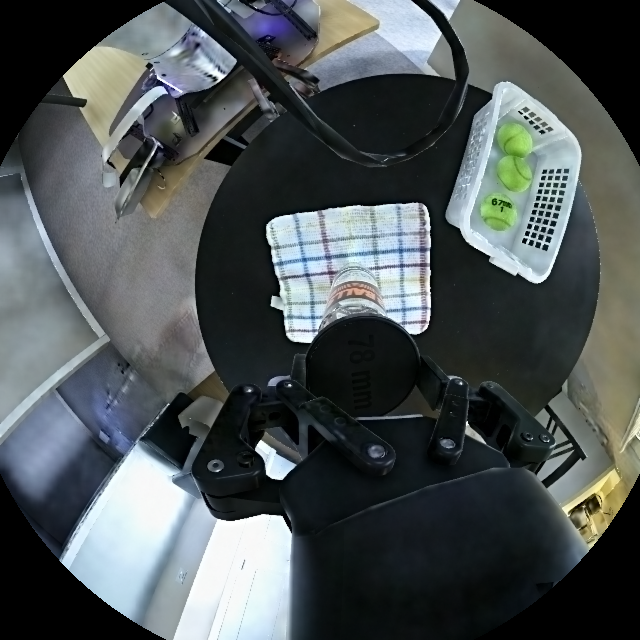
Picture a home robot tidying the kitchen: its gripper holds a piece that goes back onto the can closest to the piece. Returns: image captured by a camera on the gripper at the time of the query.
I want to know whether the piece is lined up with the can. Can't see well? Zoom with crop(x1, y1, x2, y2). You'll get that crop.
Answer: crop(250, 220, 480, 450)
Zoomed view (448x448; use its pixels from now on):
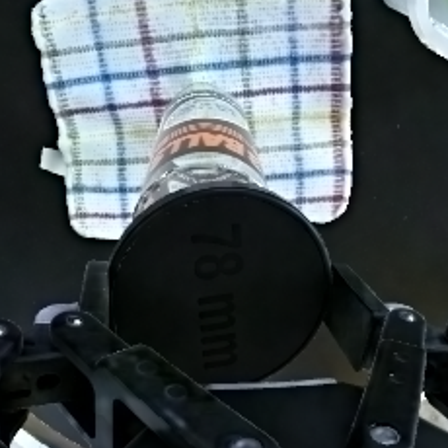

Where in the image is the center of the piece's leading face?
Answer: [218, 290]

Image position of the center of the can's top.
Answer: [205, 234]

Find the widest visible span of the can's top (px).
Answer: 149 px

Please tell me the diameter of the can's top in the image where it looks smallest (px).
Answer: 130 px

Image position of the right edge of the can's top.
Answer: [280, 231]

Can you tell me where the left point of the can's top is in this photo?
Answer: [130, 236]

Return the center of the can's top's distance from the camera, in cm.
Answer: 23.9 cm

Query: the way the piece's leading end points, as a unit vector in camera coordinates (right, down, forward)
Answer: [-0.01, -0.26, 0.96]

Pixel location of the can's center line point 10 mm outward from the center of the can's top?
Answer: [205, 244]

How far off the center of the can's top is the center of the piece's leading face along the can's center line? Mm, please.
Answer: 72 mm

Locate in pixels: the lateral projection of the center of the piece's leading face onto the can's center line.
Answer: [205, 330]

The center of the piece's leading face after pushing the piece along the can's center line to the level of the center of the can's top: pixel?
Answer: [213, 200]

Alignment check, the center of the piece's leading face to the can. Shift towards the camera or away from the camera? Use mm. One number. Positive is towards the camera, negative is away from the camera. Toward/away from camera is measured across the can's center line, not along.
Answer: -19

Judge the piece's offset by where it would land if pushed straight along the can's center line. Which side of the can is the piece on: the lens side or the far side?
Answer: the lens side

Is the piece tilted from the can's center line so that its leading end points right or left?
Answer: Left

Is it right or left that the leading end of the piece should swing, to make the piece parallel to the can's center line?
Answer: Right

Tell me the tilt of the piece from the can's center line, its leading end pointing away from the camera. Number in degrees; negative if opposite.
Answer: +9

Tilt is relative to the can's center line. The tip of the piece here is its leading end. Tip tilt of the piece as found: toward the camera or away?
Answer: As found, the tip is tilted 9° away from the camera.
